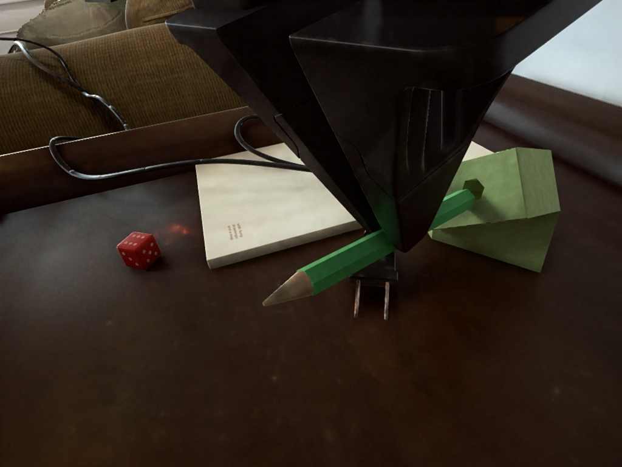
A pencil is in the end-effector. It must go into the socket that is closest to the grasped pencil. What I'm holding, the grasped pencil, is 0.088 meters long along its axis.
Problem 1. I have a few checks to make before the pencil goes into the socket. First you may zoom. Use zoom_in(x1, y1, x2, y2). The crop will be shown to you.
zoom_in(430, 160, 530, 260)
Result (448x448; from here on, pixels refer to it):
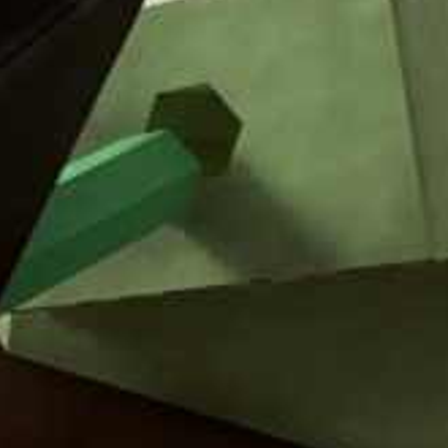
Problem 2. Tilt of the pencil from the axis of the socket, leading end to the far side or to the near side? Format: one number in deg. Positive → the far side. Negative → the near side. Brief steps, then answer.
Leading end at [160, 172]
10 mm back along its center line: [90, 209]
If it were straight, that would be at [98, 179]
The difference has a component of 12.2 px to the far side
At about 12.06 px/mm, that's 12.2 / 12.06 = 1.0 mm
Its tail end leans asin(1.0 / 10) = 6° that way, so its leading end points to the near side
=> -6
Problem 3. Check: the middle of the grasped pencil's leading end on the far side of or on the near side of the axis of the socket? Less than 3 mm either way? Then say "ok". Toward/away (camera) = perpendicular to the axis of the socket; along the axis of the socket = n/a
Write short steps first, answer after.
Leading end at [160, 172], socket at [190, 133]
Gap along the axis ≈ 2.4 mm
Pushed straight in, it lands at [173, 170]
Its miss has a component of 19.5 px to the far side
Scale that way ≈ 11.95 px/mm
Offset = 19.5 / 11.95 = 1.6 mm
=> ok
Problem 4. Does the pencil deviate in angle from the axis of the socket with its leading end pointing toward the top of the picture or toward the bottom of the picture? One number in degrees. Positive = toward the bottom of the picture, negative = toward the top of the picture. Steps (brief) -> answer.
Leading end at [160, 172]
10 mm back along its center line: [90, 209]
If it were straight, that would be at [98, 179]
The difference has a component of 29.0 px toward the bottom of the picture
At about 12.87 px/mm, that's 29.0 / 12.87 = 2.3 mm
Its tail end leans asin(2.3 / 10) = 13° that way, so its leading end points toward the top of the picture
=> -13
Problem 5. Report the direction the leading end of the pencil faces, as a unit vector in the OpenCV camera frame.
[0.77, -0.34, 0.55]
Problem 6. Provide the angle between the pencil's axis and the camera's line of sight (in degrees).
35°
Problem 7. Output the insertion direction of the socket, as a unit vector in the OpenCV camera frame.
[0.74, -0.11, 0.66]
